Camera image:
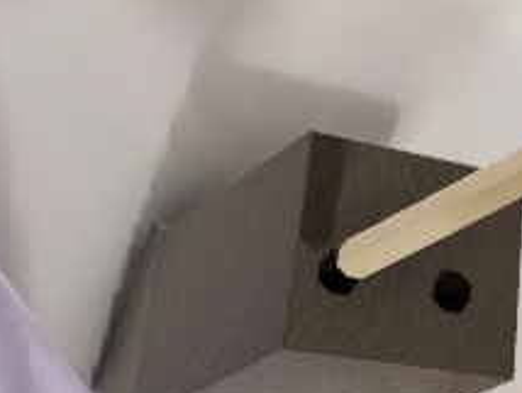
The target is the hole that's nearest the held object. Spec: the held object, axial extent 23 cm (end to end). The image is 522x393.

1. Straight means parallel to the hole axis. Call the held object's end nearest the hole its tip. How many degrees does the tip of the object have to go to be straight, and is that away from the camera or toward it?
4°, away from the camera
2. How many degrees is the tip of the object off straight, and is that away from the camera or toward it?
4°, toward the camera
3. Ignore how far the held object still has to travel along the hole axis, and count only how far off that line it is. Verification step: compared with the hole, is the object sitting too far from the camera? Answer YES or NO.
NO
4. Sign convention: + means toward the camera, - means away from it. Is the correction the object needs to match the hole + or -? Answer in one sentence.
The correction is -.
